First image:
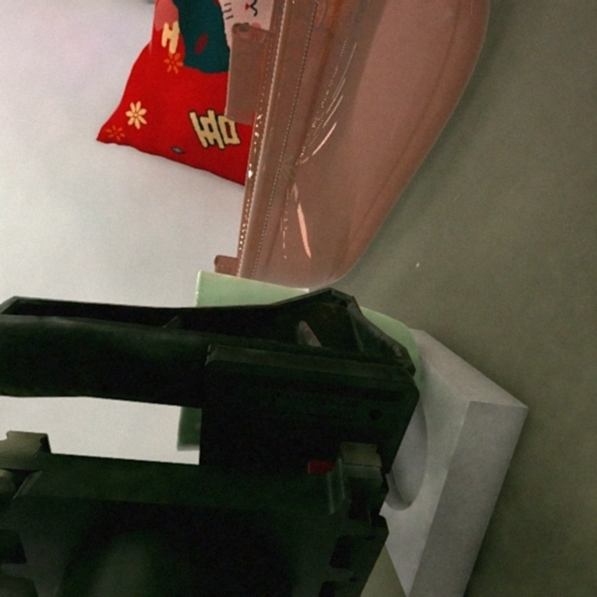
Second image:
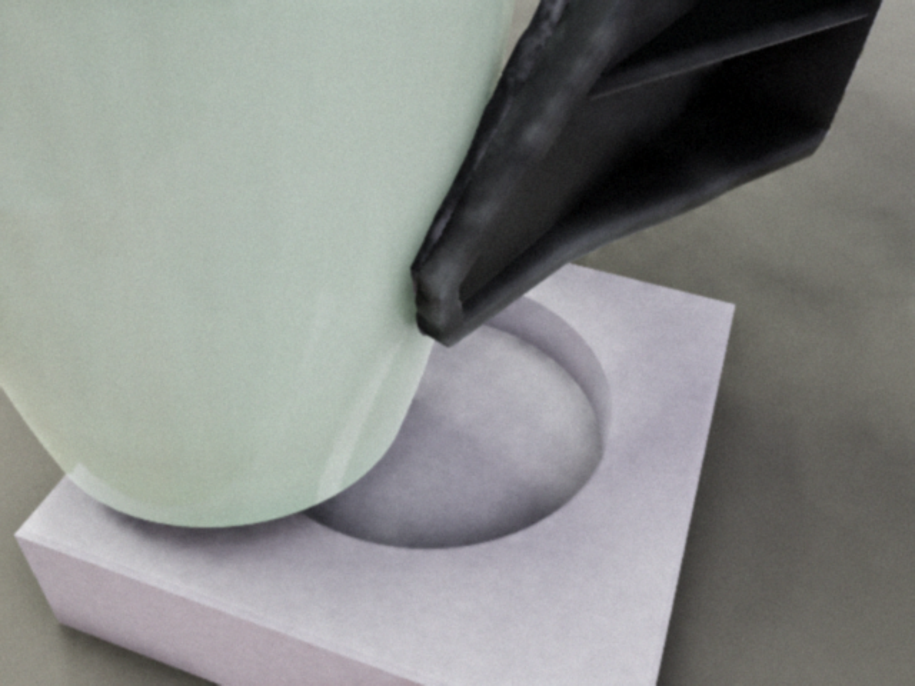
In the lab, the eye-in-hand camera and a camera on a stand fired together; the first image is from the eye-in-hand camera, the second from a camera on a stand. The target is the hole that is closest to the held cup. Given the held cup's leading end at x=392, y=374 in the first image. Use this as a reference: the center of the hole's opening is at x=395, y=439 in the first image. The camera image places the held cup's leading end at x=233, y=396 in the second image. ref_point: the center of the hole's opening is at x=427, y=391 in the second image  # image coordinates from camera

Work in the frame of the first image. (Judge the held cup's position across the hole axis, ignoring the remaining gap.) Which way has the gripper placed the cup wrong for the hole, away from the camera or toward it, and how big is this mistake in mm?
Away from the camera, 1 mm.
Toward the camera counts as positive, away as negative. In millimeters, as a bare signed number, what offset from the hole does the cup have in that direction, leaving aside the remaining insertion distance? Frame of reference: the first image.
-1
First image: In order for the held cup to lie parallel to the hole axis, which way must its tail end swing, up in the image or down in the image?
up
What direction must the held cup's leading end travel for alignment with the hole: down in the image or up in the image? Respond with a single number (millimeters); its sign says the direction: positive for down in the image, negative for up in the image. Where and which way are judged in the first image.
31
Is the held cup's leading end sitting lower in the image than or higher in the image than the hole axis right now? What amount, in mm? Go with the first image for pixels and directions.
31 mm higher
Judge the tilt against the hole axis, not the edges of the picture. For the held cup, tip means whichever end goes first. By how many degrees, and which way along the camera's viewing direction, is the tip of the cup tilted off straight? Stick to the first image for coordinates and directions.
4° away from the camera
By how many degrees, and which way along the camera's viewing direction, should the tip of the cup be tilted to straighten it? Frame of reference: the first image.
4° toward the camera
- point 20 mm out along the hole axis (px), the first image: x=356, y=435
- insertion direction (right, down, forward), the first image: [0.97, 0.16, 0.17]
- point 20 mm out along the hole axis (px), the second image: x=429, y=301
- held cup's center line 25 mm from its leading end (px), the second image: x=219, y=267
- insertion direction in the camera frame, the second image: [-0.04, 0.72, 0.69]
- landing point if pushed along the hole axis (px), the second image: x=235, y=408
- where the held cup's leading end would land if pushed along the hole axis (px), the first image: x=397, y=375
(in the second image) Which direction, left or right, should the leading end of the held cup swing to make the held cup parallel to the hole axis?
right
